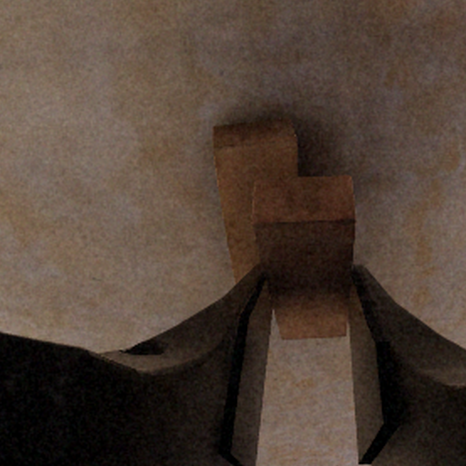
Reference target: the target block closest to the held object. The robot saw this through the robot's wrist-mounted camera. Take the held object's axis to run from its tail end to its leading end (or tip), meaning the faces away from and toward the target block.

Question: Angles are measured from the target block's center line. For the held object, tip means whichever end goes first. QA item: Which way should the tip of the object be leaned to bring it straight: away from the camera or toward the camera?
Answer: The tip should be leaned 12° away from the camera.

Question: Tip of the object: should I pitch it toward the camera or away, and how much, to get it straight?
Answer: Away, 12°

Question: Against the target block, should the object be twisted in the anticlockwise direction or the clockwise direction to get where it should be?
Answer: clockwise

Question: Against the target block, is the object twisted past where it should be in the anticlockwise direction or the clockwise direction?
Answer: anticlockwise

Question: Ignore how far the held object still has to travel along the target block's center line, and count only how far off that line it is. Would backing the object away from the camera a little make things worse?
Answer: Yes

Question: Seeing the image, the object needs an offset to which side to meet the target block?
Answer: The left

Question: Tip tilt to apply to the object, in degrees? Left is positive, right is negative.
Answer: +11°

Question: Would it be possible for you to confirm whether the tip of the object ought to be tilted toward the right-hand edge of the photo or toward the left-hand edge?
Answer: It ought to be tilted toward the left-hand edge.

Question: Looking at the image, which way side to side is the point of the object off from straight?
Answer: Right
